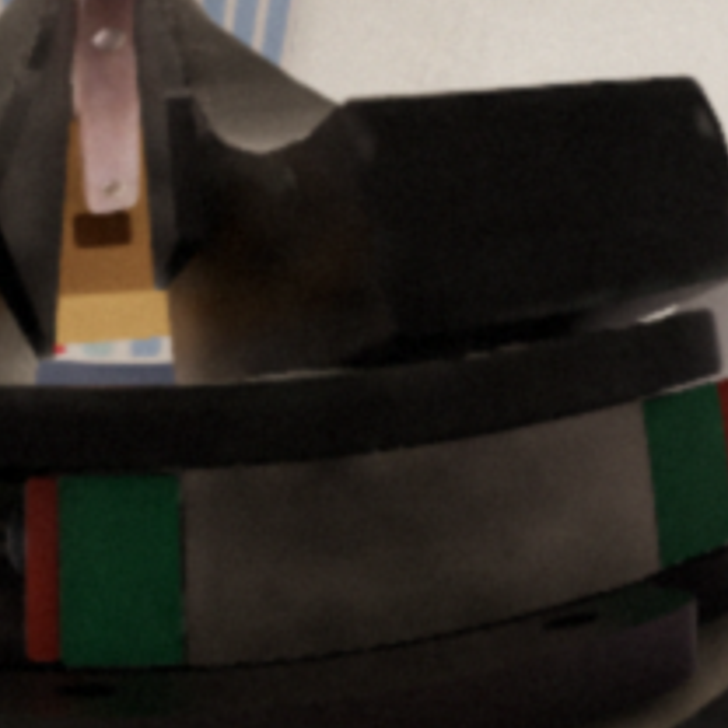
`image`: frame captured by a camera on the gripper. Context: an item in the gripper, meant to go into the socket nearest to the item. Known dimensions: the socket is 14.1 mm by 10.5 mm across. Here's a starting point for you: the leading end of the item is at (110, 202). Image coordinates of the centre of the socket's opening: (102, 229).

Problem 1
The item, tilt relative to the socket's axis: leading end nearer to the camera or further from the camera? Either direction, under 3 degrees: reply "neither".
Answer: further

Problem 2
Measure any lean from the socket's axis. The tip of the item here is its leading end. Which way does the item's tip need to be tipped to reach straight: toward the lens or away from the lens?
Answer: Toward the lens, by 4°.

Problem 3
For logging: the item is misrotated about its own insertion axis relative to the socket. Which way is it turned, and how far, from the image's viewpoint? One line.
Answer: counterclockwise 8 degrees

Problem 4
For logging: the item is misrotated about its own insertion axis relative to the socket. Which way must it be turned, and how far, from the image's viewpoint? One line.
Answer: clockwise 8 degrees

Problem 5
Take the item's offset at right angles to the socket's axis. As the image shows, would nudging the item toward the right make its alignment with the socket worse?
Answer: Yes

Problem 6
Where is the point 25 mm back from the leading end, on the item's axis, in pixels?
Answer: (107, 134)

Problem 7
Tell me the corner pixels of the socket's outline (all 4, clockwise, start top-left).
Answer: (71, 214), (129, 210), (134, 244), (74, 249)

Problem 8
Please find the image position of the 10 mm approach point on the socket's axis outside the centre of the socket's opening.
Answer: (102, 204)

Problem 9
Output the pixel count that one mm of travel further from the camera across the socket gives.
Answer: 3.3

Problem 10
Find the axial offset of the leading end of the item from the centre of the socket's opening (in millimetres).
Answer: 10.4

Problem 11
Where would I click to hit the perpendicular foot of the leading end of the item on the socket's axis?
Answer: (102, 203)

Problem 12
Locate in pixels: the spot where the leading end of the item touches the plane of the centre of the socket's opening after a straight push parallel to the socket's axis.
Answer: (110, 228)
